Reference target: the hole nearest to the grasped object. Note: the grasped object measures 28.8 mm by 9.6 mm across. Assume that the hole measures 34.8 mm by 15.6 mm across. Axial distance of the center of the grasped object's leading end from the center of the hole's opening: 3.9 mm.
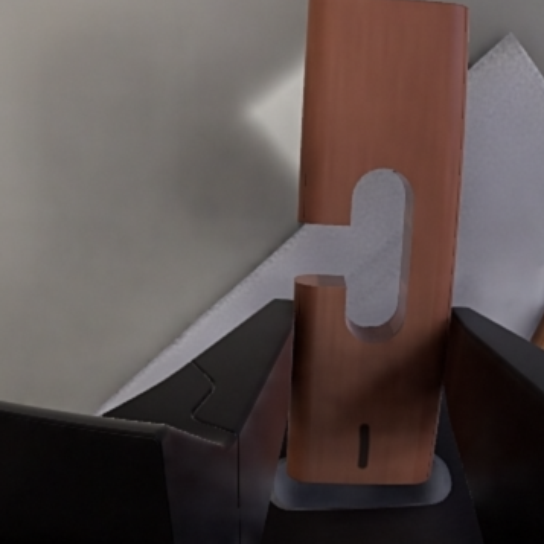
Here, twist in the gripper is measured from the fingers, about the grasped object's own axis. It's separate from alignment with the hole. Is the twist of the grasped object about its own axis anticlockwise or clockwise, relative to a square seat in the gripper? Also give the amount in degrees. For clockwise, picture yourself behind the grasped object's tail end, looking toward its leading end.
0 degrees
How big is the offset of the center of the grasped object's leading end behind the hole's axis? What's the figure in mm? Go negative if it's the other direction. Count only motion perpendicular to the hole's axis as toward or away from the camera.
-1.6
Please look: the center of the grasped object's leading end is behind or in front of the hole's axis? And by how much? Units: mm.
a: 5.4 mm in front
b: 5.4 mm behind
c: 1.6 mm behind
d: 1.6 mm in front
d
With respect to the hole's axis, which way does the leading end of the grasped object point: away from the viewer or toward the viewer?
Toward
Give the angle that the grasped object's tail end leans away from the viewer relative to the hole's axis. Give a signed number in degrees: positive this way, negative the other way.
11
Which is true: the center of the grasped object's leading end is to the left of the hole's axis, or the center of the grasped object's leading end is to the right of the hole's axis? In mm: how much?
0.0 mm
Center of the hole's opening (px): x=358, y=480
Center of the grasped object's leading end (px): x=358, y=471
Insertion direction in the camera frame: [0.03, 0.96, 0.29]
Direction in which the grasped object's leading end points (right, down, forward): [-0.05, 0.99, 0.11]
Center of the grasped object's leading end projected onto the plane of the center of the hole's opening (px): x=358, y=485
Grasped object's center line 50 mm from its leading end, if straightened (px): x=360, y=235
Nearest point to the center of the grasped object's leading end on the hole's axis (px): x=359, y=466
